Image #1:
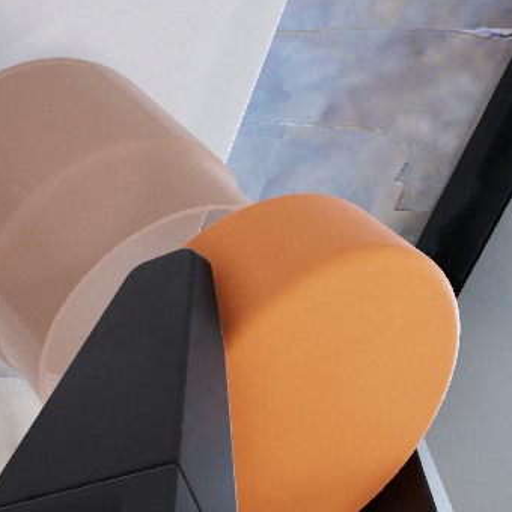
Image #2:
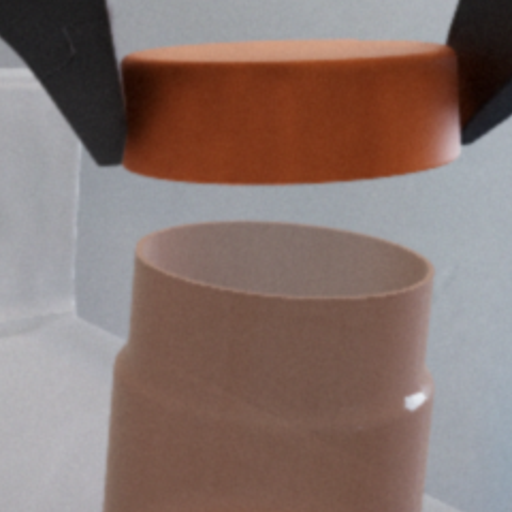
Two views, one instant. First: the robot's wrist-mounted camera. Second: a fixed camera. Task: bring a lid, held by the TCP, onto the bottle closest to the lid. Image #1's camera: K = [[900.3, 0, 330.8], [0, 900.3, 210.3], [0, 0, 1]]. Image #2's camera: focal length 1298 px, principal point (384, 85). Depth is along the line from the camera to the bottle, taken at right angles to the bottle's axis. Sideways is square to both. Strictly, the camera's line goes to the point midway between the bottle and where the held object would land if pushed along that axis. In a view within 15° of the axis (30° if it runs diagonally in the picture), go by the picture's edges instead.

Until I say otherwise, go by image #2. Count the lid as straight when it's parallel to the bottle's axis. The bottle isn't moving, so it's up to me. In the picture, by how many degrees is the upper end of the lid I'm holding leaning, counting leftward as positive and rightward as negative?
7°
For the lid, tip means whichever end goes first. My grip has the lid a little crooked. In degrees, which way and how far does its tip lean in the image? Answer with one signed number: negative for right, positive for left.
-7°
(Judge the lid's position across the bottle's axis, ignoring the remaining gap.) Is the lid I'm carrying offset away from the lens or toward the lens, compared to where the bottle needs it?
It's offset away from the lens.
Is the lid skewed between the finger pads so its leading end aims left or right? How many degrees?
0°
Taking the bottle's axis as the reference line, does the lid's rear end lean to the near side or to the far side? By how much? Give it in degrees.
Far side, 1°
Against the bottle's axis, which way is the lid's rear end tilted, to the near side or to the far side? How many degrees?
Far side, 1°
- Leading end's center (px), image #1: (259, 351)
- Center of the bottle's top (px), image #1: (176, 327)
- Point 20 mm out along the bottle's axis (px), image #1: (243, 404)
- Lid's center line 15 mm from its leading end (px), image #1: (315, 405)
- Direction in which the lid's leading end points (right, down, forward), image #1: [-0.60, -0.43, 0.67]
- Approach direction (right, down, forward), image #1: [-0.62, -0.51, 0.59]
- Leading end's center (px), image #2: (292, 156)
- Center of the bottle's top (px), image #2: (286, 255)
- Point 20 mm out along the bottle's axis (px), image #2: (297, 134)
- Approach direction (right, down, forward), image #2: [-0.10, 0.99, 0.11]
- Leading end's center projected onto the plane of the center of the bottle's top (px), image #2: (284, 244)
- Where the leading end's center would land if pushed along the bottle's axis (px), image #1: (208, 297)
